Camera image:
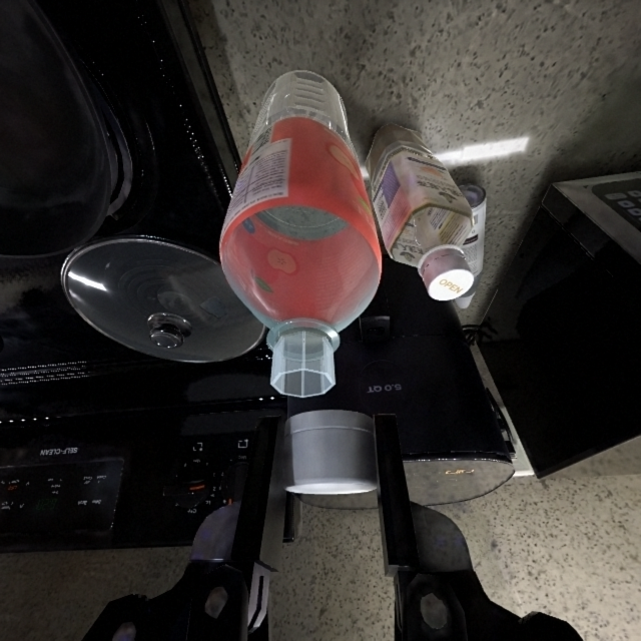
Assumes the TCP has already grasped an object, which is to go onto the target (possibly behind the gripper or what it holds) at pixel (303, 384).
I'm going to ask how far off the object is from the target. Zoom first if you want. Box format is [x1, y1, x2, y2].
[250, 300, 480, 530]
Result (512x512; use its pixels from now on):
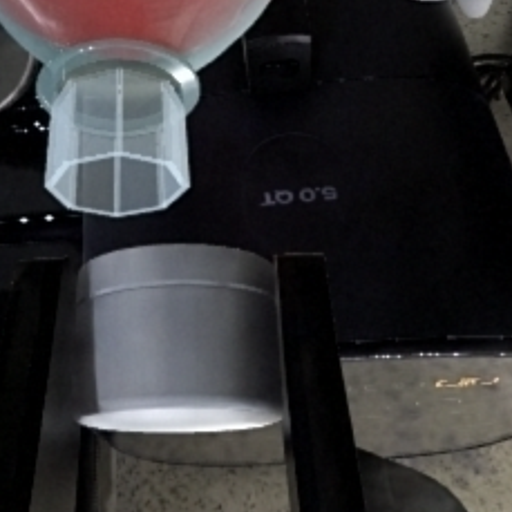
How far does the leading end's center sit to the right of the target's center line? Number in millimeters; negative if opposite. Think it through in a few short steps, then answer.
Leading end at (176, 274), target at (117, 186)
Gap along the axis ≈ 17.3 mm
Pushed straight on, it lands at (172, 175)
Its miss has a component of 54.8 px right
Scale that way ≈ 5.64 px/mm
Offset = 54.8 / 5.64 = 9.7 mm
=> +9.7
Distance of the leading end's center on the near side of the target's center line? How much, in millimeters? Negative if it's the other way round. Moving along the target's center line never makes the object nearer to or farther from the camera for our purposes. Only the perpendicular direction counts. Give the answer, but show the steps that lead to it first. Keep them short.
Leading end at (176, 274), target at (117, 186)
Gap along the axis ≈ 17.3 mm
Pushed straight on, it lands at (172, 175)
Its miss has a component of 10.1 px to the near side
Scale that way ≈ 2.58 px/mm
Offset = 10.1 / 2.58 = 3.9 mm
=> +3.9
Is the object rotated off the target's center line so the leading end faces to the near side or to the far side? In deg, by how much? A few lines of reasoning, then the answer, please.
Leading end at (176, 274)
20 mm back along its center line: (181, 420)
If it were straight, that would be at (183, 419)
The difference has a component of 1.1 px to the far side
At about 1.22 px/mm, that's 1.1 / 1.22 = 0.9 mm
Its tail end leans asin(0.9 / 20) = 3° that way, so its leading end points to the near side
=> Near side, 3°
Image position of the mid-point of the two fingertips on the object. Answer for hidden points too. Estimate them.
(174, 281)
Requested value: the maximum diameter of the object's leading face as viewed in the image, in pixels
198 px
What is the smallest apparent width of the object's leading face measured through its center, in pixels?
59 px
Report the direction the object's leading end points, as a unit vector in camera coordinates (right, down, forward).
[-0.01, -0.81, 0.59]
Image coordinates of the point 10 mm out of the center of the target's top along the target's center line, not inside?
(116, 241)
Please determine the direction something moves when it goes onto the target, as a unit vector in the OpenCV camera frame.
[-0.03, -0.78, 0.62]
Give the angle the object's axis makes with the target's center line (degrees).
3°
